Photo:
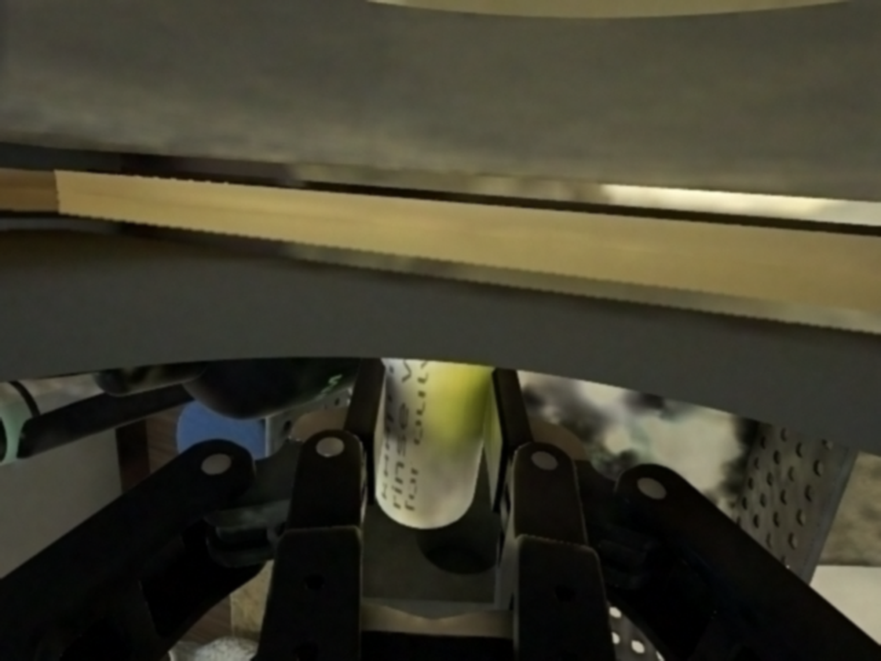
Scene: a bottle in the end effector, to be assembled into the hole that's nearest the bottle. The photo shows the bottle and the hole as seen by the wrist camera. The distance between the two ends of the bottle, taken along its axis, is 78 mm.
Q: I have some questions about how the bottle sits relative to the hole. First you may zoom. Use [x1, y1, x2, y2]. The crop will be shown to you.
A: [200, 290, 570, 660]
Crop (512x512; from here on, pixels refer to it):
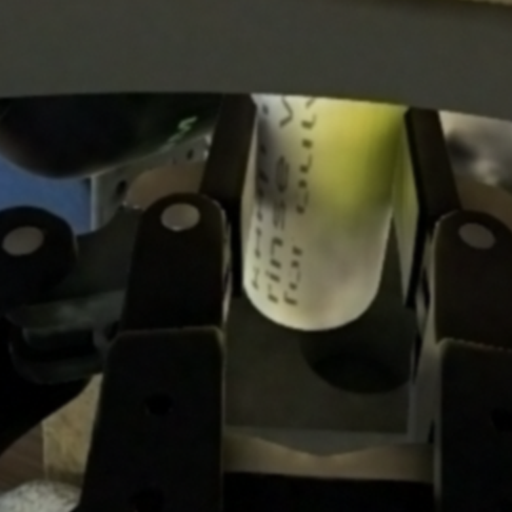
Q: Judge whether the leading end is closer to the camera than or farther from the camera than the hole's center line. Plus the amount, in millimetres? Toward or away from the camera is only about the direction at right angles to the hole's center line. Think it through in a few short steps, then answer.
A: Leading end at (309, 283), hole at (362, 334)
Gap along the axis ≈ 21.7 mm
Pushed straight in, it lands at (305, 339)
Its miss has a component of 12.9 px closer to the camera
Scale that way ≈ 3.58 px/mm
Offset = 12.9 / 3.58 = 3.6 mm
=> 3.6 mm closer
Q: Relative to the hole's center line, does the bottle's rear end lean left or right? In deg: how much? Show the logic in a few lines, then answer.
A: Leading end at (309, 283)
30 mm back along its center line: (318, 181)
If it were straight, that would be at (317, 189)
The difference has a component of 0.5 px right
At about 4.79 px/mm, that's 0.5 / 4.79 = 0.1 mm
Its rear end leans asin(0.1 / 30) = 0° that way
=> 0 degrees
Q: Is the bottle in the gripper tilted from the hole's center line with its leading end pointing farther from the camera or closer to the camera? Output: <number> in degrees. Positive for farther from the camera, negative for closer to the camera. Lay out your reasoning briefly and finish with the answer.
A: If it were straight, the bottle would be seen about 38° from end-on
It's seen about 42° from end-on
Its rear end leans 42 - 38 = 4° farther from the camera, so its leading end points closer to the camera
=> -4
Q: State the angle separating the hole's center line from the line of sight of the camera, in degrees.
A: 35
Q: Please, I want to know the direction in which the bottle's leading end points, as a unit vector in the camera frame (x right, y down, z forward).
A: [-0.08, 0.87, 0.48]
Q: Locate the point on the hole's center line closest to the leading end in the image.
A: (371, 278)
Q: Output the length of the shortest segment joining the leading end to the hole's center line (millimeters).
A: 14.5
